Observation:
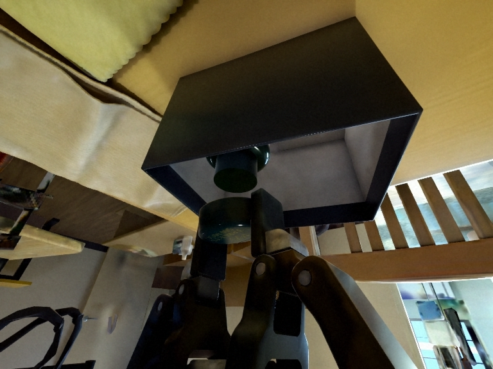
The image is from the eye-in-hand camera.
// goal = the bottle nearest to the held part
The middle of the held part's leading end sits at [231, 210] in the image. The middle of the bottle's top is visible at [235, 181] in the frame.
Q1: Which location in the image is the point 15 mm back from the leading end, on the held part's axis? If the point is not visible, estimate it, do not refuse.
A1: [233, 234]
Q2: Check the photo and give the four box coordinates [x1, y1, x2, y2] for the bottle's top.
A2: [213, 167, 257, 193]
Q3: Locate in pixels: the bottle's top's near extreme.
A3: [236, 167]
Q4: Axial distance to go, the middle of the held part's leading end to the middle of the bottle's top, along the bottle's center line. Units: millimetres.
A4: 25.4 mm
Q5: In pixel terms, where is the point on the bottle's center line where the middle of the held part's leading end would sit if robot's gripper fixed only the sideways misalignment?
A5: [232, 214]
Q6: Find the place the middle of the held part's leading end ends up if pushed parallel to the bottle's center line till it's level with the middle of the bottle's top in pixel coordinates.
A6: [234, 177]
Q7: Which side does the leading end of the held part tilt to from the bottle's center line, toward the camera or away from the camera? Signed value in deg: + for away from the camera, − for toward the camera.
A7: -4
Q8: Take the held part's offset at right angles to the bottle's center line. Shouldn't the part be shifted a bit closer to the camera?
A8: No
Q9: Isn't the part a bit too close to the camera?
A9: Yes
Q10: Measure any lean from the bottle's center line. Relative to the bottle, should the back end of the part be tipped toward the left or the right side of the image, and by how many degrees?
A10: Toward the left side, 9 degrees
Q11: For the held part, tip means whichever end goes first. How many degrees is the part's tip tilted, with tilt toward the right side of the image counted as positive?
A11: -9°
